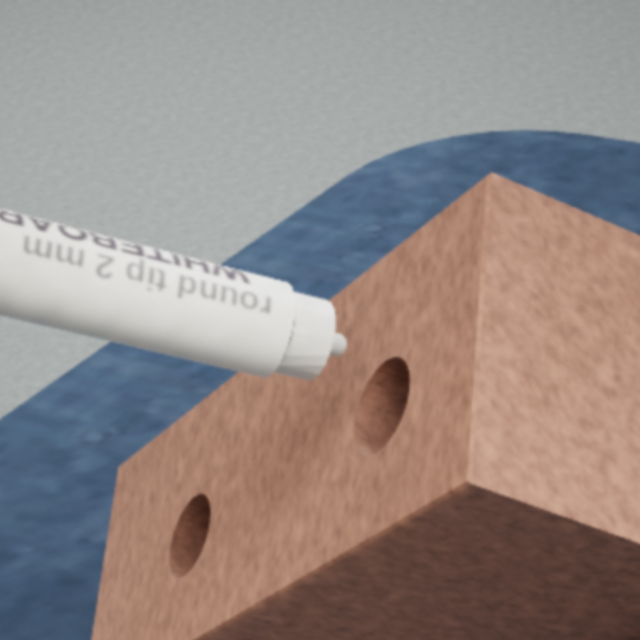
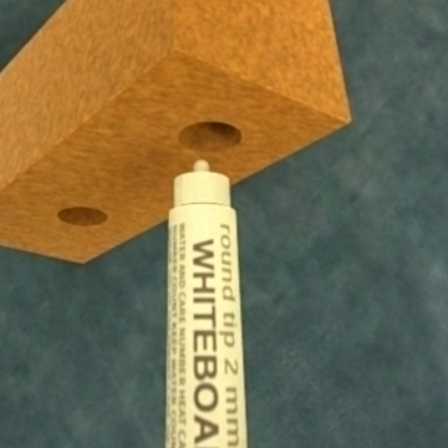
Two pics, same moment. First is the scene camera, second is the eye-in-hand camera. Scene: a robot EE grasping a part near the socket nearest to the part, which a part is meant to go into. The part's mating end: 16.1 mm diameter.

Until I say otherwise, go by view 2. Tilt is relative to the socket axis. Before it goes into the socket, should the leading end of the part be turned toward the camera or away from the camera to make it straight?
away
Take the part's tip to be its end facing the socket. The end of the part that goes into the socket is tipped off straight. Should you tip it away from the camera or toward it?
away
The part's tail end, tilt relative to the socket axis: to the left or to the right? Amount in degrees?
0°
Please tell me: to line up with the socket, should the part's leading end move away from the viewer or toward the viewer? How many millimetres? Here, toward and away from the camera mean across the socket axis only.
6.6 mm away
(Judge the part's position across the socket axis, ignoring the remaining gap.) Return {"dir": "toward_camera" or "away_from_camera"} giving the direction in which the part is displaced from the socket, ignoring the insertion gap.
{"dir": "toward_camera"}
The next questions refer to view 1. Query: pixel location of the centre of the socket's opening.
(381, 405)
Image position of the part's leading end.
(345, 347)
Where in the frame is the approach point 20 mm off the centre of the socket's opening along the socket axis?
(278, 368)
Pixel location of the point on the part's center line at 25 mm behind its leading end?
(206, 313)
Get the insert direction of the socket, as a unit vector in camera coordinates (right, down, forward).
[0.88, 0.31, 0.37]
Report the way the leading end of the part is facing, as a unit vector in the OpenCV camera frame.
[0.92, 0.21, 0.33]
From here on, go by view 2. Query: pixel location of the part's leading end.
(201, 160)
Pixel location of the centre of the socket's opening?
(210, 137)
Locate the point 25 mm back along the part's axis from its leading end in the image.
(203, 266)
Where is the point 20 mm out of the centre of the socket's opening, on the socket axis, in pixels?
(212, 209)
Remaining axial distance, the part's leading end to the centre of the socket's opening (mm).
9.9 mm
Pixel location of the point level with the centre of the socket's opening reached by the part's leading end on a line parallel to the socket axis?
(200, 125)
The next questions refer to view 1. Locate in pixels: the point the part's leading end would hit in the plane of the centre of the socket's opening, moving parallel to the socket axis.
(396, 366)
